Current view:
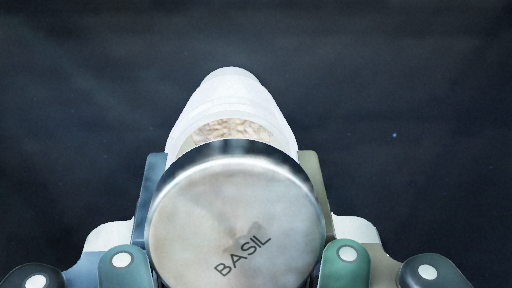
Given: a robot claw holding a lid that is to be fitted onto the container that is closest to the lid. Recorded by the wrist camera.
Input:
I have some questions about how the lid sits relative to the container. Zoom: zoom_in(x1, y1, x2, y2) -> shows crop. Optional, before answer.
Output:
zoom_in(110, 8, 390, 288)
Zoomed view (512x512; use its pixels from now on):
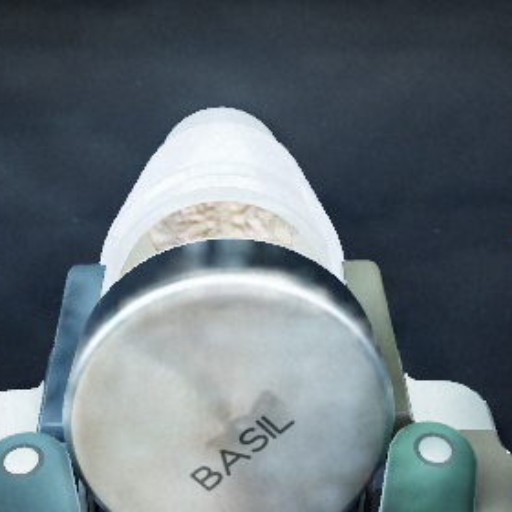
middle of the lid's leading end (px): [228, 375]
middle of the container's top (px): [223, 306]
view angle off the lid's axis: 30°
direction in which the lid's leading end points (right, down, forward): [-0.06, -0.38, 0.92]
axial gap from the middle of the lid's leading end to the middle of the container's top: 13.4 mm
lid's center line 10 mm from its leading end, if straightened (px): [229, 403]
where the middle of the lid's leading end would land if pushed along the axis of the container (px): [227, 344]
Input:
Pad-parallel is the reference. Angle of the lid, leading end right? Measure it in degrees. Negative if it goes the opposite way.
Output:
0
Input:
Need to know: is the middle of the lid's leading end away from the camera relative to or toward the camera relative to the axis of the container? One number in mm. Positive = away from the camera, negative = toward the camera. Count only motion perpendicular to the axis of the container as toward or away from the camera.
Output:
+6.3
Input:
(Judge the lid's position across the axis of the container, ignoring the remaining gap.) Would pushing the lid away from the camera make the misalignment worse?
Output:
Yes
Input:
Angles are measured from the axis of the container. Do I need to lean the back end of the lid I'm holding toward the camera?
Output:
Yes.
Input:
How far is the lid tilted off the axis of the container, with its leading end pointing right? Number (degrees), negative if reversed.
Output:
0
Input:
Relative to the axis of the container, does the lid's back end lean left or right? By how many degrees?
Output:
0°
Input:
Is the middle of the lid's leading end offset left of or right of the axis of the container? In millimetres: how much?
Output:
right, 0.5 mm
